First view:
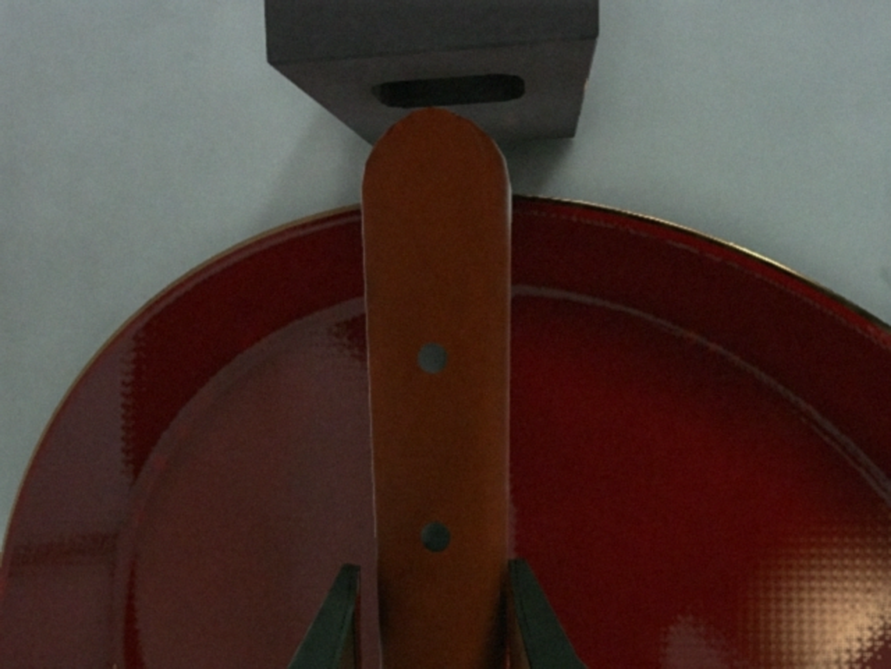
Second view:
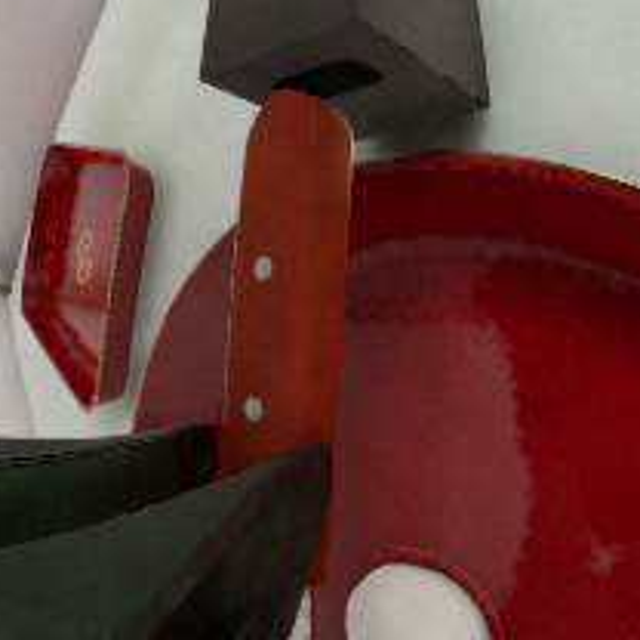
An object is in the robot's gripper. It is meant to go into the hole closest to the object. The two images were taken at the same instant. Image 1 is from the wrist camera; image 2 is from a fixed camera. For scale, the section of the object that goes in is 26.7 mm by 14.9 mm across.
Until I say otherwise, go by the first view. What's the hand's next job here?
Tilt the object's rear end 5° away from the viewer, pivoting on its leading end. Move the object 2.6 mm to the right and 7.7 mm away from the viewer. Then push it straight in.
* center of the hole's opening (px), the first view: (448, 92)
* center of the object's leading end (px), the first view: (435, 122)
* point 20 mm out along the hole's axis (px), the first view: (451, 197)
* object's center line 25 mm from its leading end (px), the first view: (438, 259)
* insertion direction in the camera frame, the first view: [-0.02, -1.00, -0.08]
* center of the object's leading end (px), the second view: (301, 101)
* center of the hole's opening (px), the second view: (326, 82)
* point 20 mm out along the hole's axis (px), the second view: (326, 155)
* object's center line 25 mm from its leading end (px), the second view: (293, 198)
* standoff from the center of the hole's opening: 7.5 mm
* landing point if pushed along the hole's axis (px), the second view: (302, 73)
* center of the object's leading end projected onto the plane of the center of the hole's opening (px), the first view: (434, 79)
